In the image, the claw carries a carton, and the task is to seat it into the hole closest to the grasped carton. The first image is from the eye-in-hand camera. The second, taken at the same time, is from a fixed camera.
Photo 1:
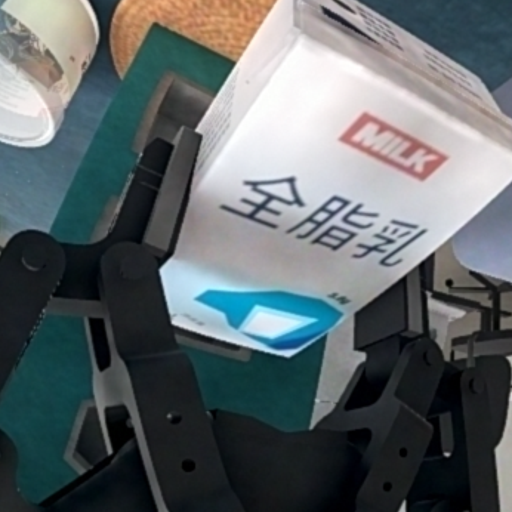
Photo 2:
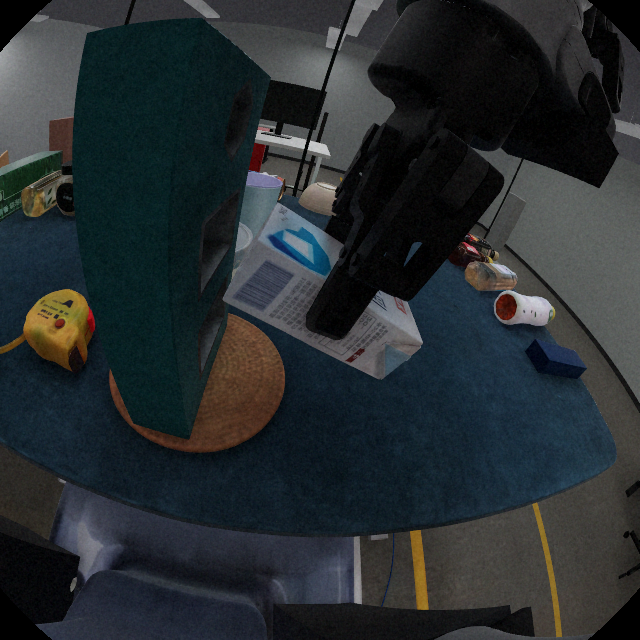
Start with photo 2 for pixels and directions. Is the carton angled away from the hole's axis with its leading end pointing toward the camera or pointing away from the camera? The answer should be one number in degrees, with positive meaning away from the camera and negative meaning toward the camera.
-8.4
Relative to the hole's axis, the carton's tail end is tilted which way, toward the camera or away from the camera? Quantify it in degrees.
Away, 8.4°
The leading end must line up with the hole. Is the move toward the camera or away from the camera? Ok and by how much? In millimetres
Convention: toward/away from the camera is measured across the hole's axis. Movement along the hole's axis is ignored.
Away, 9 mm
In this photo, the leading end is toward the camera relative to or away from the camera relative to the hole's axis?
Toward
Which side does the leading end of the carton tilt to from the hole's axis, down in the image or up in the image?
Up
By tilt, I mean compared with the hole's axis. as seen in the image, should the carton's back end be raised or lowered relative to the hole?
it should be raised.
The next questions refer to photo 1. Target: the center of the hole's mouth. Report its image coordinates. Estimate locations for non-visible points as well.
[177, 281]
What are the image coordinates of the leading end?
[214, 288]
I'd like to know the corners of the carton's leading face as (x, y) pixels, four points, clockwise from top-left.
[144, 213], [290, 271], [289, 360], [116, 304]
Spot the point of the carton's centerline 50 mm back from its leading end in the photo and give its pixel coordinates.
[288, 209]
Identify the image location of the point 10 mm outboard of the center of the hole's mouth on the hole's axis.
[185, 277]
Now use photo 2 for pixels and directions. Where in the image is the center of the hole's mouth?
[220, 236]
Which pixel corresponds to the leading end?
[251, 244]
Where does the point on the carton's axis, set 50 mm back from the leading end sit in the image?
[324, 287]
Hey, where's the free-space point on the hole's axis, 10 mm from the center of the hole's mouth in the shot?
[236, 239]
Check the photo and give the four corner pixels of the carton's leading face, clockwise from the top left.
[277, 201], [258, 237], [221, 300], [247, 249]
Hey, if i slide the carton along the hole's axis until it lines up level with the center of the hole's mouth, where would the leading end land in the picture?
[216, 237]
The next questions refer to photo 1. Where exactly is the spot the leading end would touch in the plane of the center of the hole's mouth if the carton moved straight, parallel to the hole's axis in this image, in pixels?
[195, 295]
